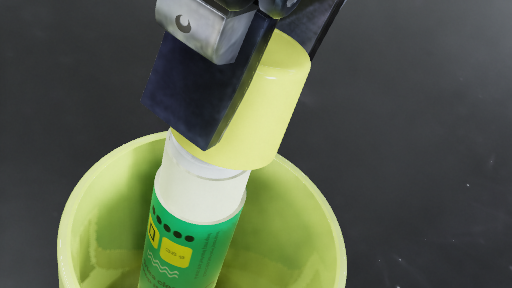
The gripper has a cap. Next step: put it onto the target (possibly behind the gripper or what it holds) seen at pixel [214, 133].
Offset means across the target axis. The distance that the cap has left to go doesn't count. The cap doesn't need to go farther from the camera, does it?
Yes, it does.

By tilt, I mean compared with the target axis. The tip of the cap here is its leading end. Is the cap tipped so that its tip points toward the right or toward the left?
Its tip points toward the left.

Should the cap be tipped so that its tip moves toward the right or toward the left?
Its tip should move toward the right.

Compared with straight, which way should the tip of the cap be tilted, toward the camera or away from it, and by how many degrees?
Away from the camera, 14°

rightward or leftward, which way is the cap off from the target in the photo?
rightward
